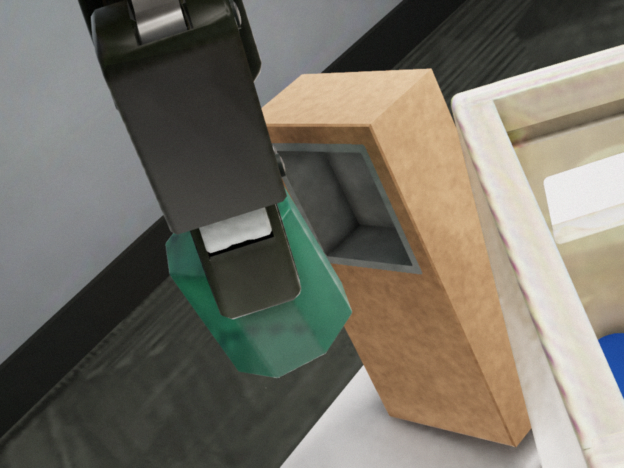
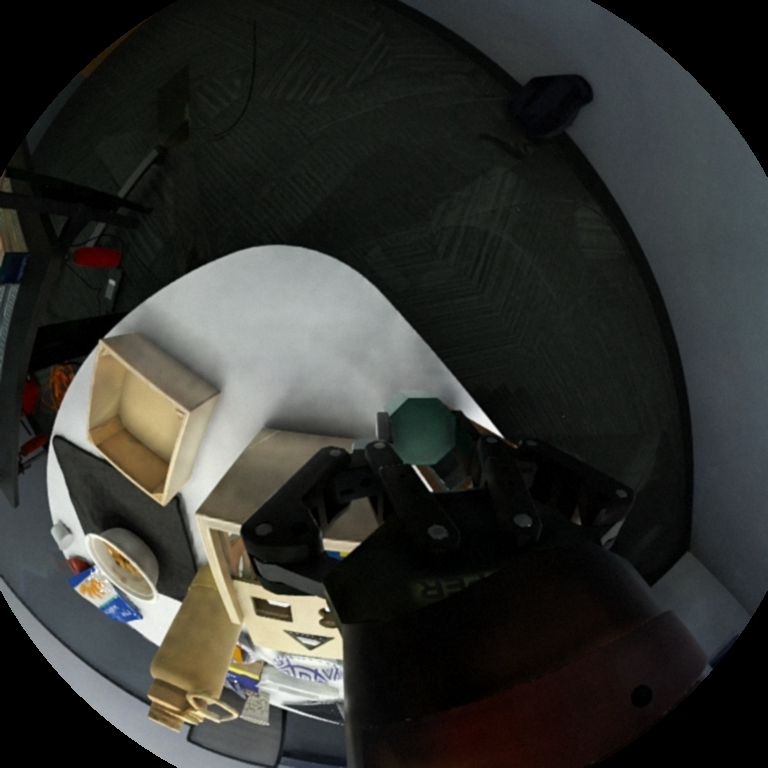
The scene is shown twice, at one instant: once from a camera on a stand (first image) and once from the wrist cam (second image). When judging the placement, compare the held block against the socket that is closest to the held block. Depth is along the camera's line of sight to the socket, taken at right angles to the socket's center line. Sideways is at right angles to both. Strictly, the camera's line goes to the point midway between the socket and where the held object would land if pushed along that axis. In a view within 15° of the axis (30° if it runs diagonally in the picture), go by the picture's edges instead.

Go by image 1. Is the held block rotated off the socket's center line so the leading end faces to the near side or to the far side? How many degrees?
Far side, 1°
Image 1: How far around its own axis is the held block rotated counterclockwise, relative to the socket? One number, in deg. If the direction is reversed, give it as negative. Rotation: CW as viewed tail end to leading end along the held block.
-3
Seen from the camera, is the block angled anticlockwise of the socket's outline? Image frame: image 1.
No
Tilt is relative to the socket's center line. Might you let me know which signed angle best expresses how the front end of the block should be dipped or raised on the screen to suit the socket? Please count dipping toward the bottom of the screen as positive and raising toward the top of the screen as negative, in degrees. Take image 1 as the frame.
+9°
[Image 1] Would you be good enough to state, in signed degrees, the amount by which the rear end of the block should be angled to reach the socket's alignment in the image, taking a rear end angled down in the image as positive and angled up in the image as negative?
-9°
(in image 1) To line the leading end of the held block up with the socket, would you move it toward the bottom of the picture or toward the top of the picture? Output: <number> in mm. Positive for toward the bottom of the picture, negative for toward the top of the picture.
5
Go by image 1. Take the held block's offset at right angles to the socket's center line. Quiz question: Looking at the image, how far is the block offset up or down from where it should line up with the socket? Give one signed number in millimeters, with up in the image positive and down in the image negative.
+5 mm
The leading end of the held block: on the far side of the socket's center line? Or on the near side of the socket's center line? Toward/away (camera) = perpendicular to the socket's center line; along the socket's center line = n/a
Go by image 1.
Near side
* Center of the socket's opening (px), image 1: (342,207)
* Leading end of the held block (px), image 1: (292,231)
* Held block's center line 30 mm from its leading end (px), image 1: (236,306)
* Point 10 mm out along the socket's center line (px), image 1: (322,226)
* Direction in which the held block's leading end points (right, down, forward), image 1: [0.51, -0.69, 0.52]
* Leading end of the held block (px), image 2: (437,444)
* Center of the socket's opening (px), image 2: (460,458)
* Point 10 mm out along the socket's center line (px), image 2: (452,448)
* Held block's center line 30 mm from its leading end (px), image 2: (404,410)
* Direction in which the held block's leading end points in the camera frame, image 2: [0.69, 0.71, 0.11]
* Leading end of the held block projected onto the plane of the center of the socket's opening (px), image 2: (458,470)
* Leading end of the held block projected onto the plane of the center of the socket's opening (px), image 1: (345,182)
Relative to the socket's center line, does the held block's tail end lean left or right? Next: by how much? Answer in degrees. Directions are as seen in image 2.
Left, 6°
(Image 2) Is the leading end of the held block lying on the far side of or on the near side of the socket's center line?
Near side
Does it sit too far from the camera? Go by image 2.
No.
